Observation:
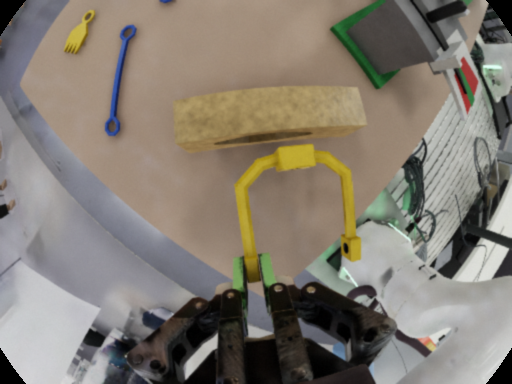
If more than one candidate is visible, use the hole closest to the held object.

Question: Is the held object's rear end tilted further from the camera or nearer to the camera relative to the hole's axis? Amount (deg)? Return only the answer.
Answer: further, 1°
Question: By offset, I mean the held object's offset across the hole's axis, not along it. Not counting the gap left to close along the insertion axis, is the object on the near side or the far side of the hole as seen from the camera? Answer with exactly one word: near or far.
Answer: near
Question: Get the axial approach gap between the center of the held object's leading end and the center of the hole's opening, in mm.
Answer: 14.0 mm
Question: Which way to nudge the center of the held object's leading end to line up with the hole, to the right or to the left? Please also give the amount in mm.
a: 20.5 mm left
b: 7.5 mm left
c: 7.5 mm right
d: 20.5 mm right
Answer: a
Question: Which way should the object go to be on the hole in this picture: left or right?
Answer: left
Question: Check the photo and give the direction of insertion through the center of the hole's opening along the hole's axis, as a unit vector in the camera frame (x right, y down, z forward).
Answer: [-0.13, -0.99, -0.02]
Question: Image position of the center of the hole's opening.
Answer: (264, 137)
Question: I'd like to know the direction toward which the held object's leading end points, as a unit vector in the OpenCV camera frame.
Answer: [-0.13, -0.99, -0.04]
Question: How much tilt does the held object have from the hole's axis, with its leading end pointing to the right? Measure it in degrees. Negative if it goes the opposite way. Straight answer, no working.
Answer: 0
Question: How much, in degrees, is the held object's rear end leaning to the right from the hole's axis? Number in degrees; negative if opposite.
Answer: 0
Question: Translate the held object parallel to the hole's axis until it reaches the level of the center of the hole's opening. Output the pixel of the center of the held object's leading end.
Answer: (289, 130)
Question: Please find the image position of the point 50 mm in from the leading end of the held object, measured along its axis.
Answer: (300, 213)
